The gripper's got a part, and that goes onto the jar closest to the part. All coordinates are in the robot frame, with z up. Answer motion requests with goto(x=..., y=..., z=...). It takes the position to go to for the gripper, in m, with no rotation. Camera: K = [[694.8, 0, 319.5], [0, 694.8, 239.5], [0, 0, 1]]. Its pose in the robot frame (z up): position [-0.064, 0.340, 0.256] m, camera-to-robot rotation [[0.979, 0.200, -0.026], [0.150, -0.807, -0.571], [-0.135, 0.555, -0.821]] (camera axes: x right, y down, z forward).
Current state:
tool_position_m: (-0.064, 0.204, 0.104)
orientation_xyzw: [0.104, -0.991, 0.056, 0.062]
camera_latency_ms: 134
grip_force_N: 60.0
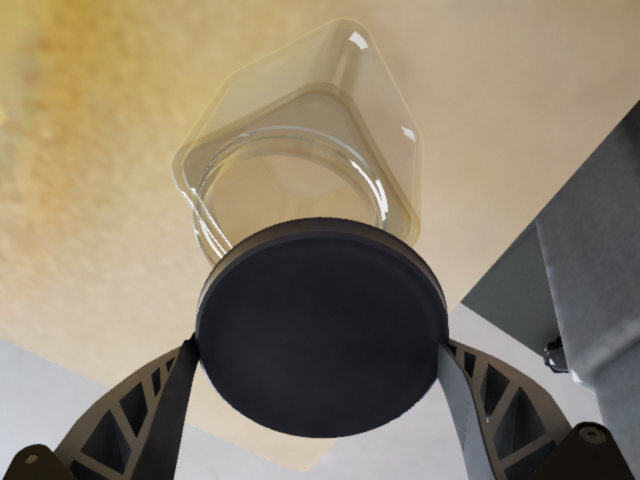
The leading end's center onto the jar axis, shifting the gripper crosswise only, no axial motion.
goto(x=-0.082, y=0.207, z=0.104)

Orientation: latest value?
[0.104, -0.991, 0.056, 0.062]
